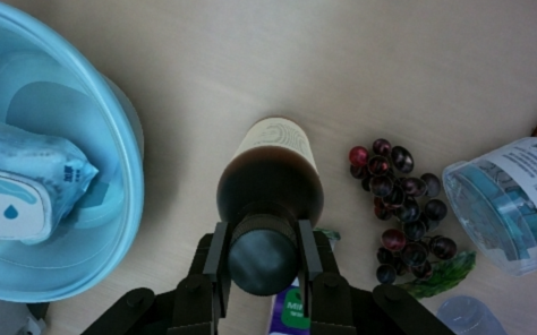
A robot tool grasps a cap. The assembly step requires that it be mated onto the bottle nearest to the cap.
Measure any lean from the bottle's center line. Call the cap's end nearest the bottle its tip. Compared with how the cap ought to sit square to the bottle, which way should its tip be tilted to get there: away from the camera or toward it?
Toward it
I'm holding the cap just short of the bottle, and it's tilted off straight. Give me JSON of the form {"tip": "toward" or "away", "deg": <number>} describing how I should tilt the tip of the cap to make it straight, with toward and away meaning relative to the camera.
{"tip": "toward", "deg": 9}
